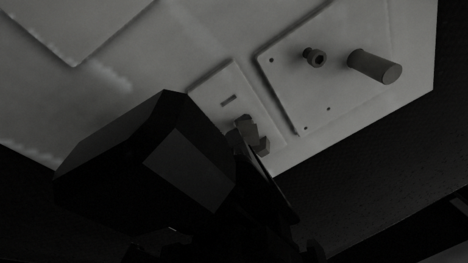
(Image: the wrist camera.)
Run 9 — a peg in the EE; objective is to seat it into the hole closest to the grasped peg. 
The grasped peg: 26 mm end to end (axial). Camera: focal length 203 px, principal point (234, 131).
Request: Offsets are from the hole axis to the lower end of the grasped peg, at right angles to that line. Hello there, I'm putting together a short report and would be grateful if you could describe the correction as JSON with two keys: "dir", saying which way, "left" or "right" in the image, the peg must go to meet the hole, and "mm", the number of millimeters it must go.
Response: {"dir": "left", "mm": 1.8}
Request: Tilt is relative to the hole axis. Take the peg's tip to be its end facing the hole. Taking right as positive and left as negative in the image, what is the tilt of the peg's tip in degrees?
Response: 9°
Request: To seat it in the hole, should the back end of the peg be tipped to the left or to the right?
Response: right
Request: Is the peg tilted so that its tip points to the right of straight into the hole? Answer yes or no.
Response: yes
